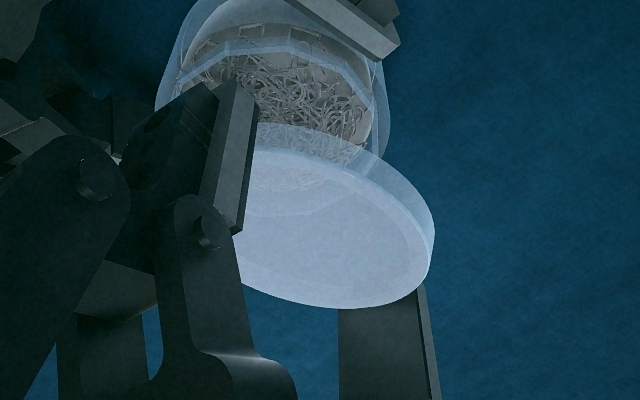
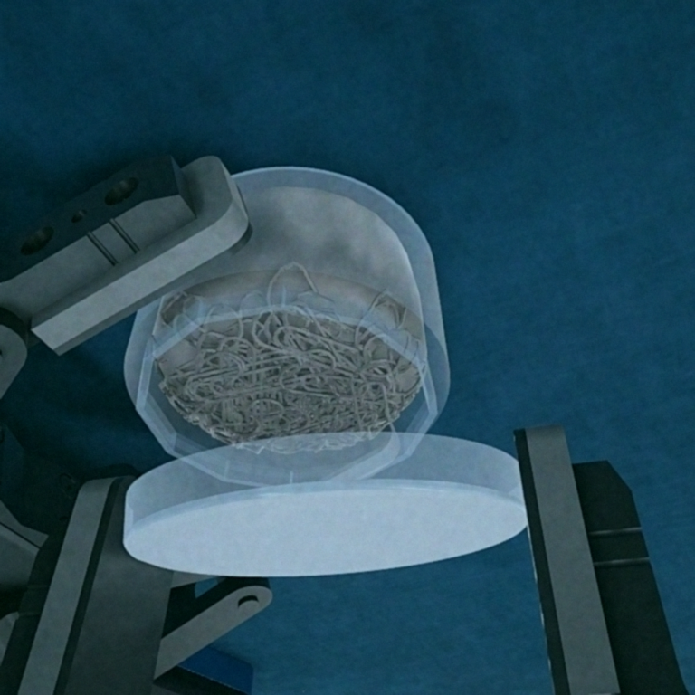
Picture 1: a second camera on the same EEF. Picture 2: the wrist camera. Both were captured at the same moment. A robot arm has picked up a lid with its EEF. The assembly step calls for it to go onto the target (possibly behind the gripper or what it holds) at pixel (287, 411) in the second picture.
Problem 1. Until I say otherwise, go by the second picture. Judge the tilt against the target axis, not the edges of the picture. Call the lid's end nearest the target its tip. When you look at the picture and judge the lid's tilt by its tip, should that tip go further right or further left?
The tip should go further right.
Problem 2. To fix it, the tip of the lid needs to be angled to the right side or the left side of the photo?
It needs to be angled to the right side.
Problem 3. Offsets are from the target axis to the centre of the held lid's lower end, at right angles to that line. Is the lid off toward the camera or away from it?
toward
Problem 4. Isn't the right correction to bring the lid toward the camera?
No
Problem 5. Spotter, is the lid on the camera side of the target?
Yes
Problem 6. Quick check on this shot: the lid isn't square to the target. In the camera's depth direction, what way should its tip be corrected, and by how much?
Away from the camera, 16.6°
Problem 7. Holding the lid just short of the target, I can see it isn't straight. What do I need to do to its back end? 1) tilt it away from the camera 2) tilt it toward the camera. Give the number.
2
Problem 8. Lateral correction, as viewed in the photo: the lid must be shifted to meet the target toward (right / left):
Left
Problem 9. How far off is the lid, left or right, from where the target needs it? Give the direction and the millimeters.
7 mm right
